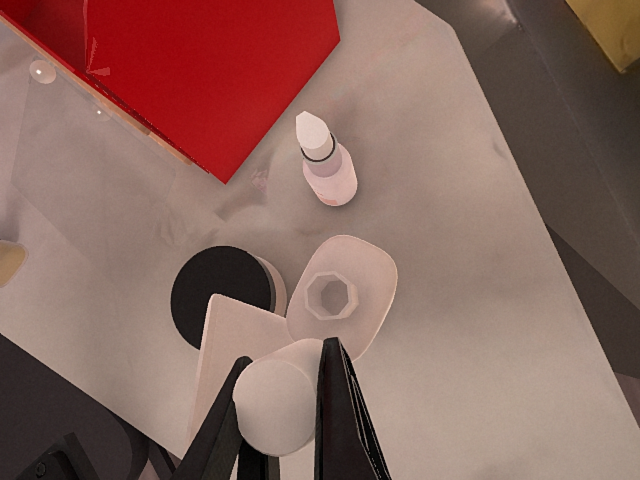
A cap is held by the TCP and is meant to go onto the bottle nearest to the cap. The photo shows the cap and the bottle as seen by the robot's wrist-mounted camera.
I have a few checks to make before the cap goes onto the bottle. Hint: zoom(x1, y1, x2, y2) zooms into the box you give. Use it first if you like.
zoom(130, 180, 430, 480)
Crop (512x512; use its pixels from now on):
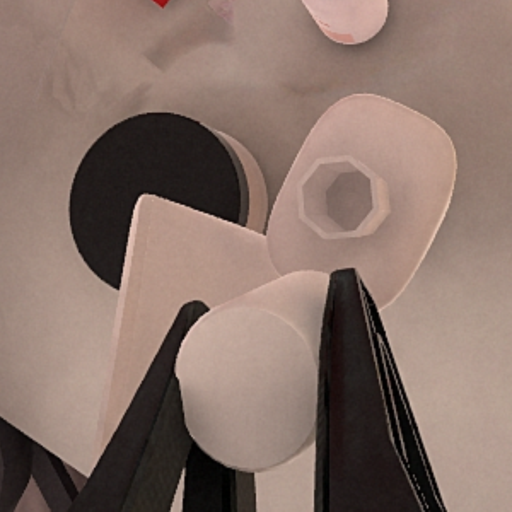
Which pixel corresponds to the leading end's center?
(309, 336)
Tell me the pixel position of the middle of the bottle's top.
(337, 197)
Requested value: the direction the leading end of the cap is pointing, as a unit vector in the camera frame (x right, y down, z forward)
[0.24, 0.13, 0.96]
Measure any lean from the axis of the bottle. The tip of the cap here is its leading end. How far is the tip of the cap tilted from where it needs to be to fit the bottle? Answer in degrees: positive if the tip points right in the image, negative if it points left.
+4°
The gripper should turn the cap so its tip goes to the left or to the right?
So the tip goes to the left.
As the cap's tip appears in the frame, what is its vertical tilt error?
Tip tilted up
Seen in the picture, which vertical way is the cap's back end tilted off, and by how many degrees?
Down, 2°
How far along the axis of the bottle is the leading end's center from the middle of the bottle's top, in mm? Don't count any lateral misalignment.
Unclear from nearly end-on: probably 12 to 29 mm. A side view would settle it.
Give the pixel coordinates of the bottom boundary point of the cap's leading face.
(309, 403)
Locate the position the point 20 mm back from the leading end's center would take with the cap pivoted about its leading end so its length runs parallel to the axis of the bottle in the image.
(286, 355)
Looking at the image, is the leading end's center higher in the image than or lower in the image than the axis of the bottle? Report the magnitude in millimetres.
28 mm lower
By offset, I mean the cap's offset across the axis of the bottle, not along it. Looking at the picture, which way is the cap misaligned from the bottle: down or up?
Down
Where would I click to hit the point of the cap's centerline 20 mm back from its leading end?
(279, 360)
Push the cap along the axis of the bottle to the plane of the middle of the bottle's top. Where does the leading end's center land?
(327, 321)
